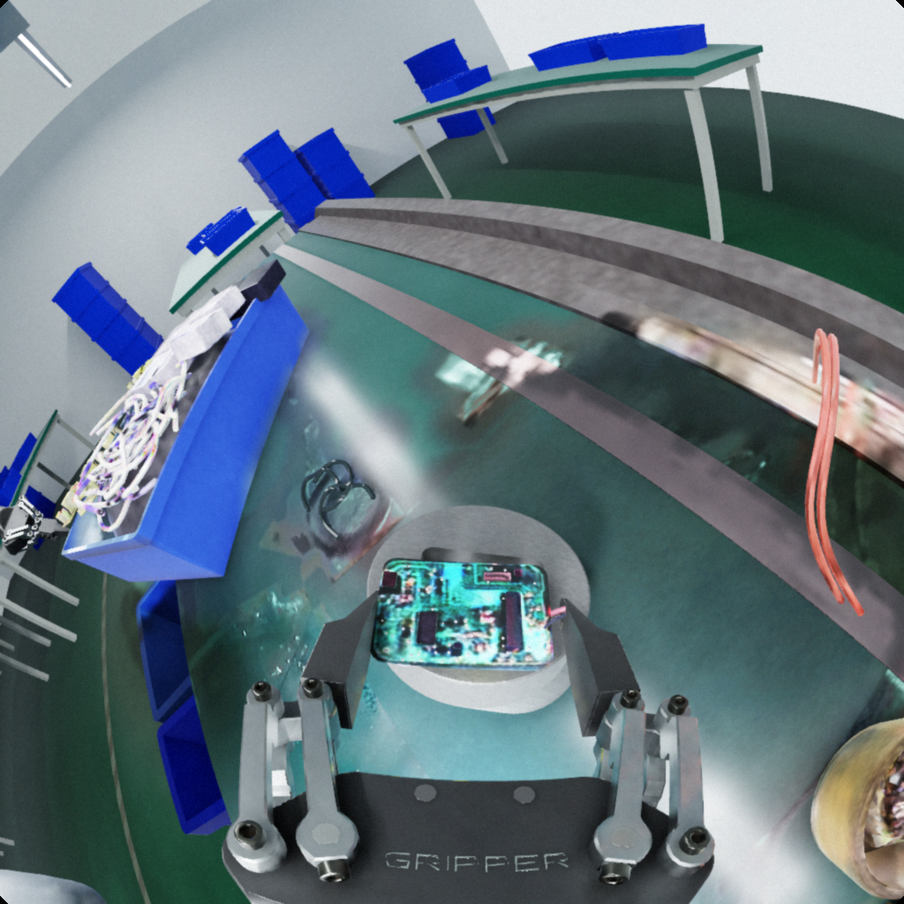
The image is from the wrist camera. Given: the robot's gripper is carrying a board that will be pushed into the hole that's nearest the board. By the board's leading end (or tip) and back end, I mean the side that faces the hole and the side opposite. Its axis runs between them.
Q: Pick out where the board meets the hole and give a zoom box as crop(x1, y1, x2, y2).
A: crop(260, 420, 670, 830)
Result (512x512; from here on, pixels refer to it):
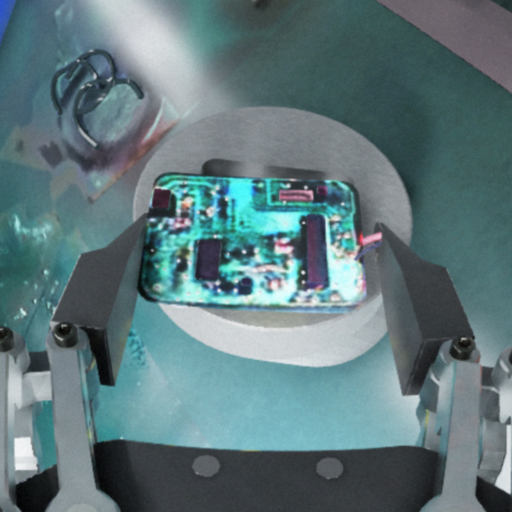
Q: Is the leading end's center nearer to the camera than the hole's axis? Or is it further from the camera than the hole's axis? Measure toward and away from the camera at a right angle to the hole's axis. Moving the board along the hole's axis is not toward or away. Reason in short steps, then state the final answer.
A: Leading end at (254, 272), hole at (274, 201)
Gap along the axis ≈ 7.2 mm
Pushed straight in, it lands at (253, 282)
Its miss has a component of 82.9 px nearer to the camera
Scale that way ≈ 2.38 px/mm
Offset = 82.9 / 2.38 = 34.8 mm
=> Nearer
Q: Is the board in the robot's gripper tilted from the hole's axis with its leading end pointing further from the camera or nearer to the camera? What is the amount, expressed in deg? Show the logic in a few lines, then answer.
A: If it were straight, the board would be seen about 29° from end-on
It's seen about 23° from end-on
Its back end leans 29 - 23 = 6° nearer to the camera, so its leading end points further from the camera
=> 6 degrees further
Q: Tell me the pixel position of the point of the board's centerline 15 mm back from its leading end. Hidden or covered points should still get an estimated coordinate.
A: (256, 252)
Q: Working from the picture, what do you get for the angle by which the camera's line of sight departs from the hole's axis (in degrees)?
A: 37
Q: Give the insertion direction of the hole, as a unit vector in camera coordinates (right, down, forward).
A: [-0.03, 0.81, 0.59]
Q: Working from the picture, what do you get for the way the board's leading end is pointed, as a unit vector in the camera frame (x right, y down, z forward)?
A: [-0.02, 0.73, 0.68]
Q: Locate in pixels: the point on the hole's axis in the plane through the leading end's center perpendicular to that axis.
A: (276, 189)
